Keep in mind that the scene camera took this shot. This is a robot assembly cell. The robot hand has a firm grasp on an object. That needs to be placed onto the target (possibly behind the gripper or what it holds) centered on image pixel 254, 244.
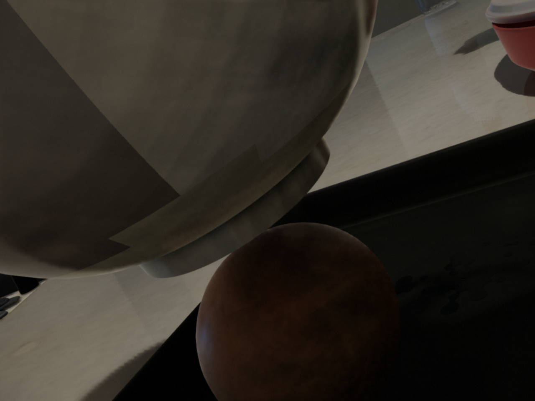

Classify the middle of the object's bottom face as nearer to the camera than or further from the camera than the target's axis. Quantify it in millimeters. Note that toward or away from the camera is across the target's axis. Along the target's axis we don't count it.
nearer, 0.6 mm
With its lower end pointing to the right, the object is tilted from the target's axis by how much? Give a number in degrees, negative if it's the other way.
7
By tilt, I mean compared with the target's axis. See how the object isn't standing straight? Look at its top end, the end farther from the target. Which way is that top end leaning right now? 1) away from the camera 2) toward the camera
2
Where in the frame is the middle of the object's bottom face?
[234, 203]
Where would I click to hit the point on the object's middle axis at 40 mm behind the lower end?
[116, 35]
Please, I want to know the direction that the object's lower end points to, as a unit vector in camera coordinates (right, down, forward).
[0.53, 0.78, 0.33]
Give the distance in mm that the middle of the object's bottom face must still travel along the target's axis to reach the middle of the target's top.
9.8 mm
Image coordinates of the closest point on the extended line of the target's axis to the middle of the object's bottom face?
[232, 203]
